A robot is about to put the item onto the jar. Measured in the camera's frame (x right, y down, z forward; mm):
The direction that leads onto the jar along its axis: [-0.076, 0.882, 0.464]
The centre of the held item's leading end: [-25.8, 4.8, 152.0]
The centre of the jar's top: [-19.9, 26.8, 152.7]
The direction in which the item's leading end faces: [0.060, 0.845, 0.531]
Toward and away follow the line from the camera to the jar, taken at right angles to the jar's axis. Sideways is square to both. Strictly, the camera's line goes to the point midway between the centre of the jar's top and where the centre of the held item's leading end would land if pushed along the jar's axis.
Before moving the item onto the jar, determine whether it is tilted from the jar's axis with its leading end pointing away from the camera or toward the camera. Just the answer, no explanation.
away

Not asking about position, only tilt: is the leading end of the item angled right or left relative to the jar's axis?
right

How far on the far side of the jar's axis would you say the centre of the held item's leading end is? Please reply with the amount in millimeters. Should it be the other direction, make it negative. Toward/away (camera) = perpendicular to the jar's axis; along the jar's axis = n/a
10

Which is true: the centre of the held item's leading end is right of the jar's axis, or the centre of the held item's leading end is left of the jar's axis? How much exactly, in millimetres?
left, 6 mm
